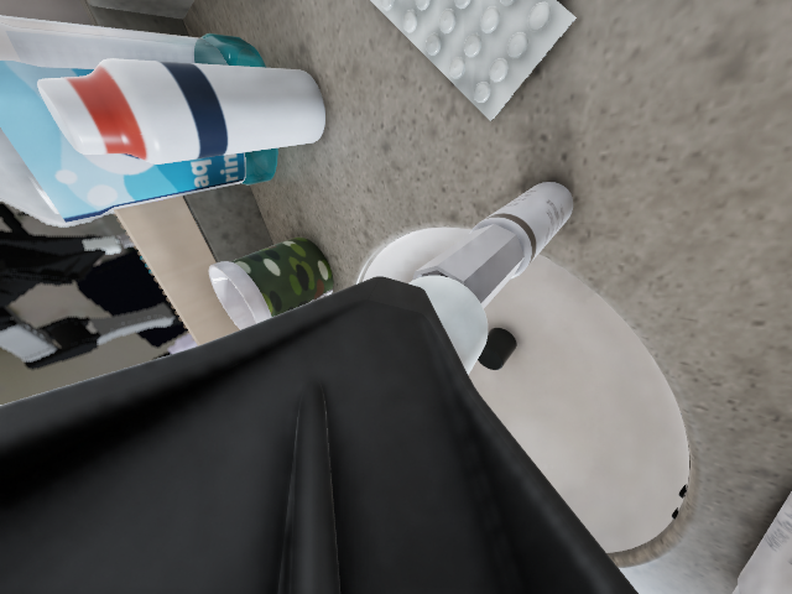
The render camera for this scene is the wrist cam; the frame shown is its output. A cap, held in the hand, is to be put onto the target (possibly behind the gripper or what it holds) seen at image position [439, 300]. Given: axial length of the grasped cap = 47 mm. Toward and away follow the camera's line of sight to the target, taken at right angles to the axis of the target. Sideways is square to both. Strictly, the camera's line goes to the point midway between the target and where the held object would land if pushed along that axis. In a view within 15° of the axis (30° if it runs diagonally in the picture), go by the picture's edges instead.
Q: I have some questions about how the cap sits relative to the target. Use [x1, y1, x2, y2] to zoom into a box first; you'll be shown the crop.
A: [380, 240, 540, 400]
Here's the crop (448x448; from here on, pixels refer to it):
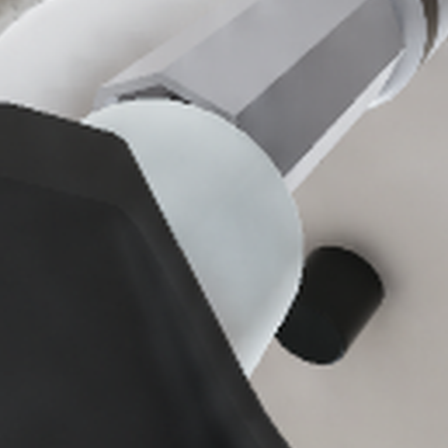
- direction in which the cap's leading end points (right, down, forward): [0.53, -0.34, 0.78]
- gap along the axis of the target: 5 mm
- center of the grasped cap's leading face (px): (172, 223)
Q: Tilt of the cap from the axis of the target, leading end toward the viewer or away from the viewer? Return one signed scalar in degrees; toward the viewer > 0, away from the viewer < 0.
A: -12
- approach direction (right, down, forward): [0.62, -0.46, 0.63]
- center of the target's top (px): (166, 170)
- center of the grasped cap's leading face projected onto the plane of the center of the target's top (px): (196, 200)
